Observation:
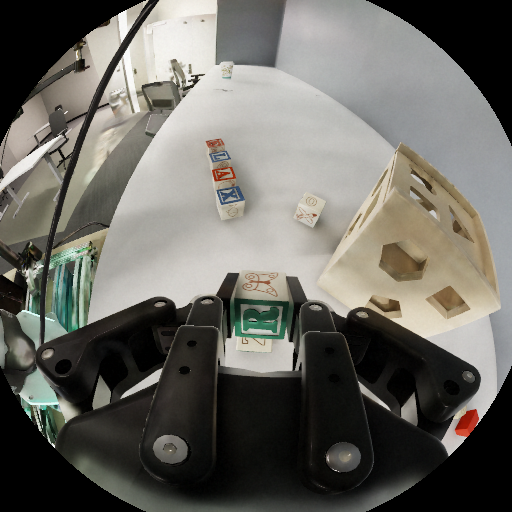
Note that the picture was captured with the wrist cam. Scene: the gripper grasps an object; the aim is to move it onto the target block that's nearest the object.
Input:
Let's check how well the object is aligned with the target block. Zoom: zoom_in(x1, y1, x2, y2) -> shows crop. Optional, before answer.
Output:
zoom_in(210, 250, 330, 370)
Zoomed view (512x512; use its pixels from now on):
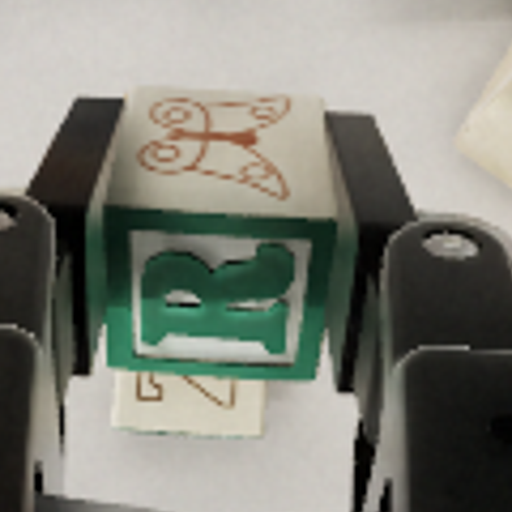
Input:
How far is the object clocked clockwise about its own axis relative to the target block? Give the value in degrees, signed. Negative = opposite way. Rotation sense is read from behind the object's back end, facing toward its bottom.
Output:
2
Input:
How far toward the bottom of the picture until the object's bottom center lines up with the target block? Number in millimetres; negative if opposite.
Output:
4
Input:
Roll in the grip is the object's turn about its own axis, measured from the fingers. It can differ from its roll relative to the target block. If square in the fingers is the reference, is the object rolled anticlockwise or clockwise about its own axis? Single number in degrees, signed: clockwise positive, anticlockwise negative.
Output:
1
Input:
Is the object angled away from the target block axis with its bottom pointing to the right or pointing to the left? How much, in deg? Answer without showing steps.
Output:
right, 2°
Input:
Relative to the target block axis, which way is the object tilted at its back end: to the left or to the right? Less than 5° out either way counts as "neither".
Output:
neither
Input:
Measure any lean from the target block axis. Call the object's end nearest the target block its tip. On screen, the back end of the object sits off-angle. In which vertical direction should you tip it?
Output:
Down
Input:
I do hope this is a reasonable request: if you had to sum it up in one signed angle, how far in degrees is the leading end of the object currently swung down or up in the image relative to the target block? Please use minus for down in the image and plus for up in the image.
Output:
-36°
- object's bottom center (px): x=215, y=306
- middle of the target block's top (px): x=193, y=357
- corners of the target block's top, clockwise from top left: x=123, y=275, x=272, y=286, x=266, y=439, x=110, y=429
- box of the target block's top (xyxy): [110, 275, 272, 439]
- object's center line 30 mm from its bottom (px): x=225, y=143
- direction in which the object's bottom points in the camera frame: [-0.03, 0.91, 0.41]
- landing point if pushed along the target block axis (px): x=196, y=337
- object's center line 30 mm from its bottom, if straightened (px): x=242, y=264
